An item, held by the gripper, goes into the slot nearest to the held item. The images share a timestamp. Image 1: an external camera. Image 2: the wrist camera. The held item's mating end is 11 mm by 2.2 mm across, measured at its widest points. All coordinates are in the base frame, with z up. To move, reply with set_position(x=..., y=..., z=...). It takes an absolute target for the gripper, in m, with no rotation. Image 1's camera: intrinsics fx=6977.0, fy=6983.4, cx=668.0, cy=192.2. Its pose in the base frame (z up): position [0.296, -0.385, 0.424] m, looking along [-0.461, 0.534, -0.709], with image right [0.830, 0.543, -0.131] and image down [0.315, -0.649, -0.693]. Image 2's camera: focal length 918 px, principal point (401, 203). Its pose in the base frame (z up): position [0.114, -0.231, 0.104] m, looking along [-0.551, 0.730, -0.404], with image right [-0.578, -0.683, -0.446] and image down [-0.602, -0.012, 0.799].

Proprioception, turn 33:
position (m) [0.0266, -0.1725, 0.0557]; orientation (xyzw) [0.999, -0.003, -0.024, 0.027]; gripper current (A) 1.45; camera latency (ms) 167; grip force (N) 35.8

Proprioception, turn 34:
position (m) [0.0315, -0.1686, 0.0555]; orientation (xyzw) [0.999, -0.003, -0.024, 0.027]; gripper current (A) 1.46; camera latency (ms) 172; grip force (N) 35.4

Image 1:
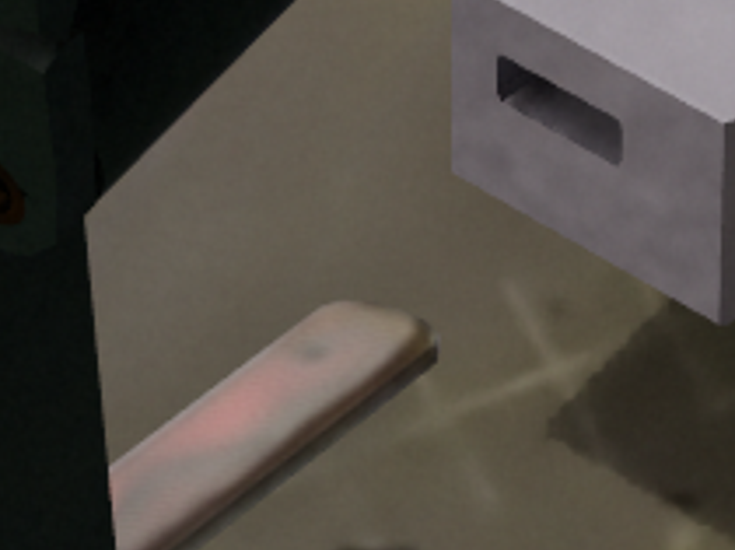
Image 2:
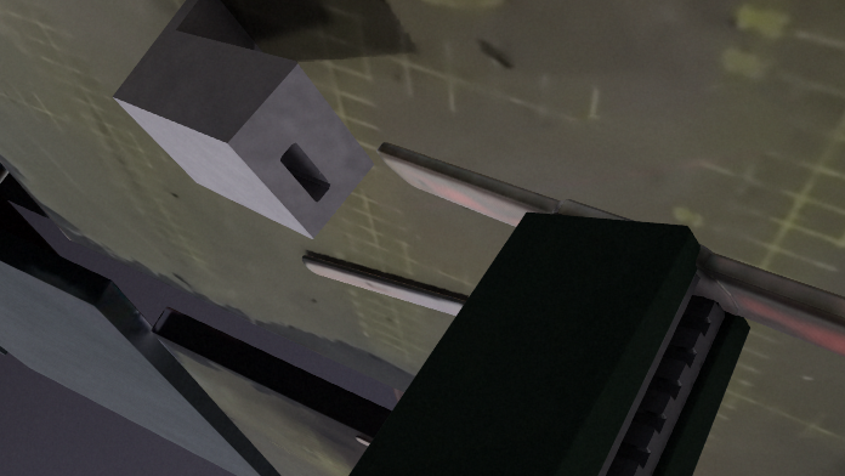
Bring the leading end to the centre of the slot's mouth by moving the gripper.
set_position(x=0.0315, y=-0.1457, z=0.0577)

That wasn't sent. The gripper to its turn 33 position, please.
set_position(x=0.0266, y=-0.1725, z=0.0557)

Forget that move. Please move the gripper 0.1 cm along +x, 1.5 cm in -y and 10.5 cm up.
set_position(x=0.0325, y=-0.1836, z=0.1605)
